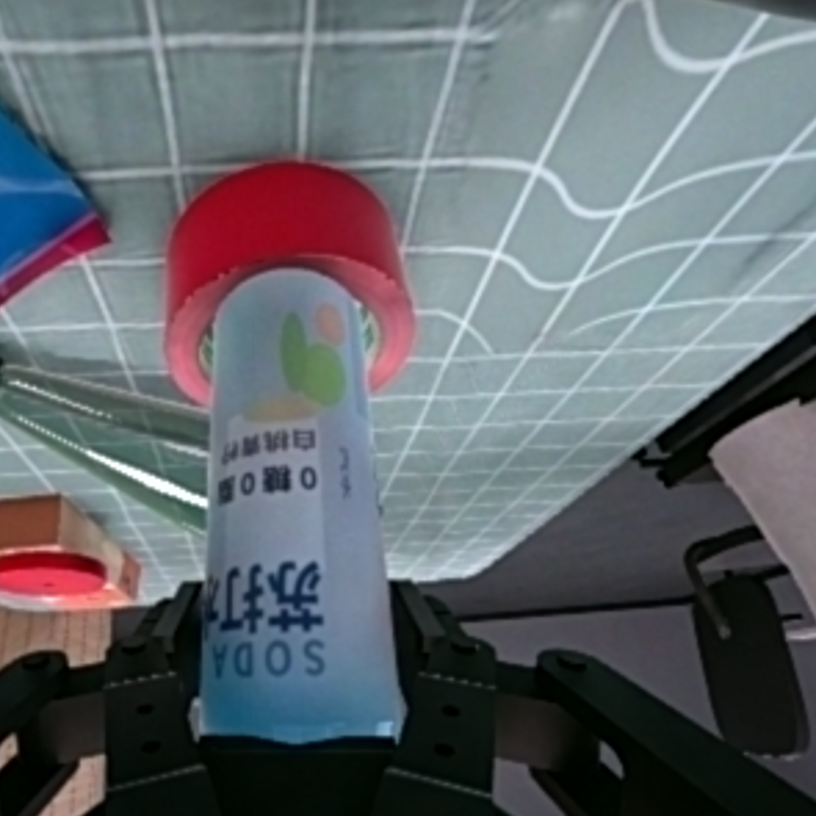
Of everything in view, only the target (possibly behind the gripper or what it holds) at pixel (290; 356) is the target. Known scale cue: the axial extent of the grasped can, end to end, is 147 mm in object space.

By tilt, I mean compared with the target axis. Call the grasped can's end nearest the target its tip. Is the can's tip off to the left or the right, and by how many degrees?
The right, 4°
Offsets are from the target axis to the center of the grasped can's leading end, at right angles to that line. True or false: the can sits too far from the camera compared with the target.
False
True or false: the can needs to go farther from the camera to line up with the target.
True
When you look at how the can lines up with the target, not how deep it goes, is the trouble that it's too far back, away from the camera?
No
